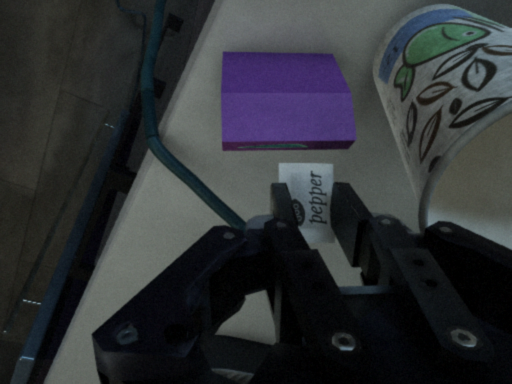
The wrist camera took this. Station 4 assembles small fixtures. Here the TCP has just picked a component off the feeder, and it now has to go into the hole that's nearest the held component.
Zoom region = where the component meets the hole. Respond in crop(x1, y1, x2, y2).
crop(210, 100, 400, 290)
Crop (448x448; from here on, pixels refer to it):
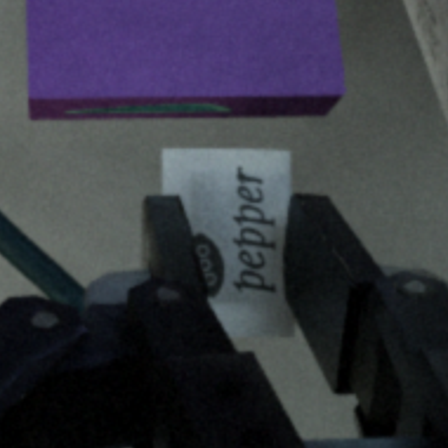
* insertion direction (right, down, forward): [-0.04, -0.97, 0.26]
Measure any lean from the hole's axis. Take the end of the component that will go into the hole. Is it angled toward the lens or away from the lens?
Toward the lens
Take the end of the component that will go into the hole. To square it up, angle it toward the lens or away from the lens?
Away from the lens
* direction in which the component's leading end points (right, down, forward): [0.00, -0.99, 0.14]
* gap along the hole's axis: 6.4 mm
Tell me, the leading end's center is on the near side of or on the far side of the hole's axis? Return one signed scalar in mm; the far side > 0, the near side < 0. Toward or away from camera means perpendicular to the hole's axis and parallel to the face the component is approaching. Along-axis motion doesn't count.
9.9
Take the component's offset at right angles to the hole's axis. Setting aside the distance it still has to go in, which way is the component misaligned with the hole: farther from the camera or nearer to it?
Farther
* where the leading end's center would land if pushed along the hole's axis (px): (224, 120)
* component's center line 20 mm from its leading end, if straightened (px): (234, 244)
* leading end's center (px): (226, 149)
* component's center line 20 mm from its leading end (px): (228, 246)
